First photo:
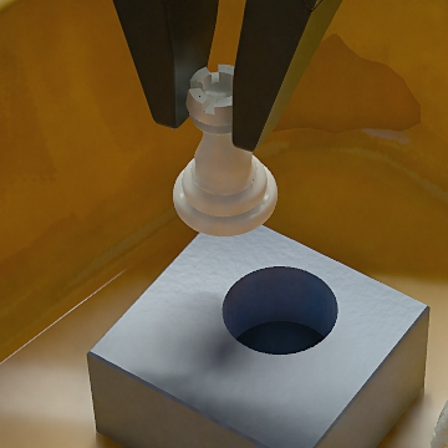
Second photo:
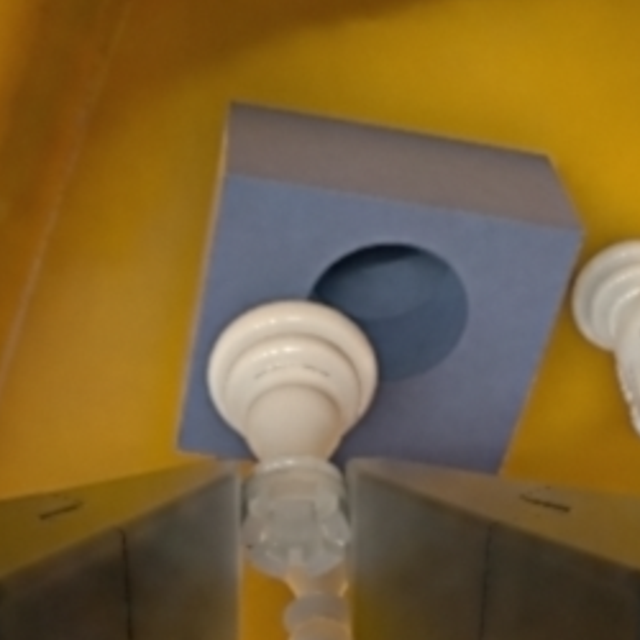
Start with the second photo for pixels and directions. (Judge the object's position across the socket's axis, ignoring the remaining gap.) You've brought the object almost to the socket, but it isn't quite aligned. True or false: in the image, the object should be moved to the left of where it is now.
False

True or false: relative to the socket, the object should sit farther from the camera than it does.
True

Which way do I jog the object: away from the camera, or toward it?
away

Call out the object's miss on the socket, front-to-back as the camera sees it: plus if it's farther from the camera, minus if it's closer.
-6.3 mm
